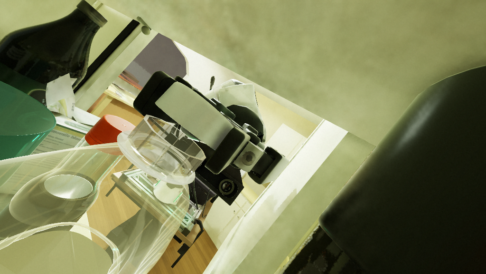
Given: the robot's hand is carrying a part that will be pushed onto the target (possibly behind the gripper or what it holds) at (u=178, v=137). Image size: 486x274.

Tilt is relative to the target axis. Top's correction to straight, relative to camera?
6.3° toward the camera.

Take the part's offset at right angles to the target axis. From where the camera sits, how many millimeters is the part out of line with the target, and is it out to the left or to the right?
2.5 mm, to the right

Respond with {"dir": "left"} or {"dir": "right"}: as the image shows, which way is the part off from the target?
{"dir": "right"}

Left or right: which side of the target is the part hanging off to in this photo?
right
